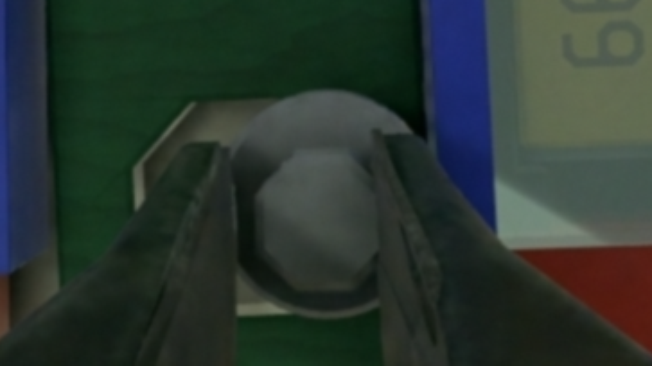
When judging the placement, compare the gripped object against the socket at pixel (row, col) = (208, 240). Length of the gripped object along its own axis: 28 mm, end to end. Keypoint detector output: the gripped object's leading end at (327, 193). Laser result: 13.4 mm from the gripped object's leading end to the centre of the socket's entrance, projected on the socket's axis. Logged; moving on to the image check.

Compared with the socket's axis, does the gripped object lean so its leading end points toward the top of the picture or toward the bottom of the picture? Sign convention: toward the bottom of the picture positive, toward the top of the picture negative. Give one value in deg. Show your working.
Leading end at (327, 193)
20 mm back along its center line: (323, 214)
If it were straight, that would be at (323, 213)
The difference has a component of 0.4 px toward the bottom of the picture
At about 9.23 px/mm, that's 0.4 / 9.23 = 0.0 mm
Its back end leans asin(0.0 / 20) = 0° that way
So: 0
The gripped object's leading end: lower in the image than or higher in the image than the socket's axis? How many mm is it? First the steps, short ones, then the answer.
Leading end at (327, 193), socket at (240, 208)
Gap along the axis ≈ 13.4 mm
Pushed straight in, it lands at (329, 182)
Its miss has a component of 26.1 px toward the top of the picture
Scale that way ≈ 7.48 px/mm
Offset = 26.1 / 7.48 = 3.5 mm
So: higher, 3.5 mm
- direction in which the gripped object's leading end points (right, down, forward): [0.07, 0.05, 1.00]
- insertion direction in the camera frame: [0.07, 0.05, 1.00]
